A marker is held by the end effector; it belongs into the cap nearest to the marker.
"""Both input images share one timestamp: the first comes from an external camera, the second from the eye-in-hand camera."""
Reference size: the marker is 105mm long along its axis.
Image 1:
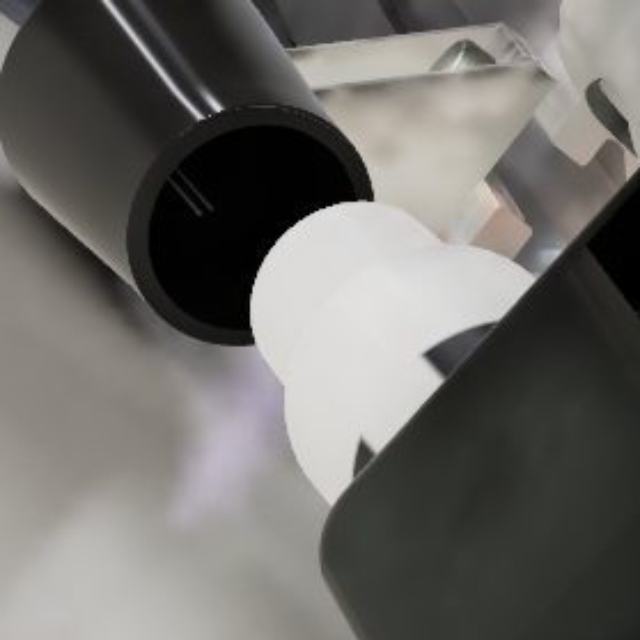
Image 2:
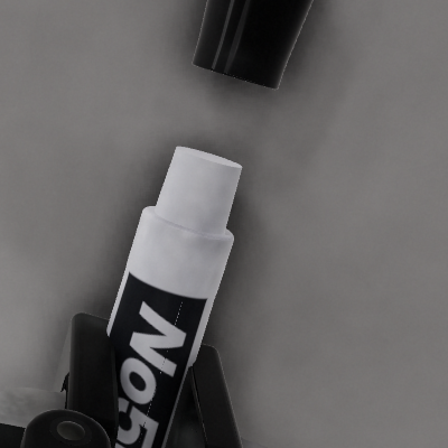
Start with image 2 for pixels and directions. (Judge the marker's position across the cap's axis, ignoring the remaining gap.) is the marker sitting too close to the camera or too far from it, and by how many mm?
too close to the camera, 1.6 mm

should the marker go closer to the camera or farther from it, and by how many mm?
farther from the camera, 1.6 mm
